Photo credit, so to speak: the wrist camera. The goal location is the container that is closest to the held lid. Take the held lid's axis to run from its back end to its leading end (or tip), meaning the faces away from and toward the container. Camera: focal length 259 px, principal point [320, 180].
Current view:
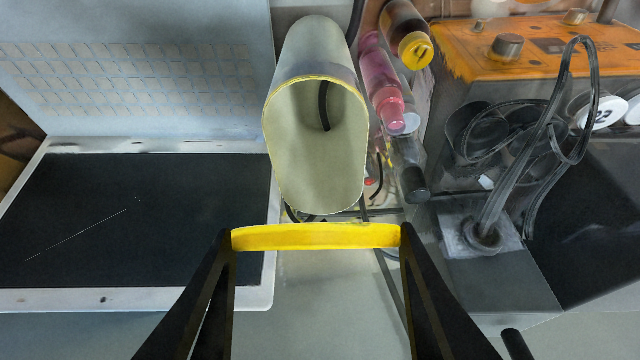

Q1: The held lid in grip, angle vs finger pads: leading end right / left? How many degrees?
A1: 0°

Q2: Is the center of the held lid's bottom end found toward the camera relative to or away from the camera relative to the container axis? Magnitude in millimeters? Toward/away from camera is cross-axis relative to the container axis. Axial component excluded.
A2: 4.6 mm toward

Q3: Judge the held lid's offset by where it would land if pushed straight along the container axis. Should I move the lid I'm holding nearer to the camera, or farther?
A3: I should move it farther.

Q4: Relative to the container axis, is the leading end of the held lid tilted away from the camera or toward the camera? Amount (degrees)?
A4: 26° toward

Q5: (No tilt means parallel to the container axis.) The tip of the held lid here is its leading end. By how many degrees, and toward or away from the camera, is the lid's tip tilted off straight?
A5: 26 degrees, toward the camera.
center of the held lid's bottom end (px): [320, 232]
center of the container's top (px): [318, 164]
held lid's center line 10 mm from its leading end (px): [320, 247]
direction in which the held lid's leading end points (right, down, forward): [-0.02, -0.97, 0.26]
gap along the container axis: 70.9 mm
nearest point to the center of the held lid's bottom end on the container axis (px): [319, 235]
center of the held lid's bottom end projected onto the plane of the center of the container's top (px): [319, 160]
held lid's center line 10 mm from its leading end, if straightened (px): [320, 245]
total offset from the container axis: 4.6 mm
